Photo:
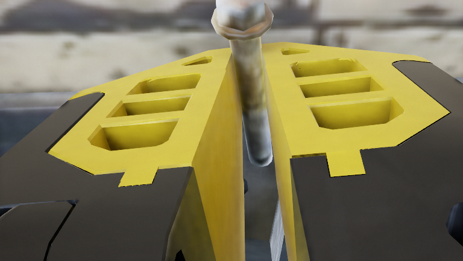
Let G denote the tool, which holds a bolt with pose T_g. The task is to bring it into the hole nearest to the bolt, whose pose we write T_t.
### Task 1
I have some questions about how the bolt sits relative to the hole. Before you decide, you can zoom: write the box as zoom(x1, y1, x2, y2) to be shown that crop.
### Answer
zoom(150, 60, 330, 240)
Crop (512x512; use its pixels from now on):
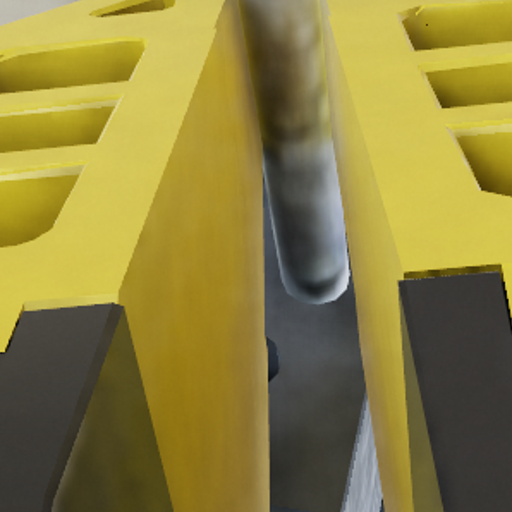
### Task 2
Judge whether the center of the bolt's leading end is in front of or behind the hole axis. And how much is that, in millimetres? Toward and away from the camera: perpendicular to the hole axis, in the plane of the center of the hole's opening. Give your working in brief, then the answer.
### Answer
Leading end at (315, 277), hole at (245, 360)
Gap along the axis ≈ 9.4 mm
Pushed straight in, it lands at (321, 331)
Its miss has a component of 17.5 px away from the viewer
Scale that way ≈ 9.0 px/mm
Offset = 17.5 / 9.0 = 1.9 mm
Final answer: 1.9 mm behind
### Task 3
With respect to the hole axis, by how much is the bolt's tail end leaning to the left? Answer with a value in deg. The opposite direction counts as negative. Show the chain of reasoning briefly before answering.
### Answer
Leading end at (315, 277)
30 mm back along its center line: (285, 57)
If it were straight, that would be at (291, 56)
The difference has a component of 5.8 px to the left
At about 13.31 px/mm, that's 5.8 / 13.31 = 0.4 mm
Its tail end leans asin(0.4 / 30) = 1° that way, so its leading end points to the right
Final answer: 1
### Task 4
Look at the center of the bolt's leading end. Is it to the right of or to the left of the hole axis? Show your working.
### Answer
Leading end at (315, 277), hole at (245, 360)
Gap along the axis ≈ 9.4 mm
Pushed straight in, it lands at (321, 331)
Its miss has a component of 79.0 px to the right
Scale that way ≈ 10.48 px/mm
Offset = 79.0 / 10.48 = 7.5 mm
Final answer: Right
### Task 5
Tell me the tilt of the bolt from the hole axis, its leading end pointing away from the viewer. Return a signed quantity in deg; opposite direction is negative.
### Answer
0
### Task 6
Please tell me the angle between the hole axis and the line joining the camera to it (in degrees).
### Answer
31
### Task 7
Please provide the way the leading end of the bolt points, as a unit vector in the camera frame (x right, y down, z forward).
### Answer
[0.12, 0.59, 0.80]
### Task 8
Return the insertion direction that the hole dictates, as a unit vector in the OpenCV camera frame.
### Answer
[0.10, 0.59, 0.80]
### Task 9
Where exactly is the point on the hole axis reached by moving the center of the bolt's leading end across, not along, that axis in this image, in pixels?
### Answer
(235, 307)
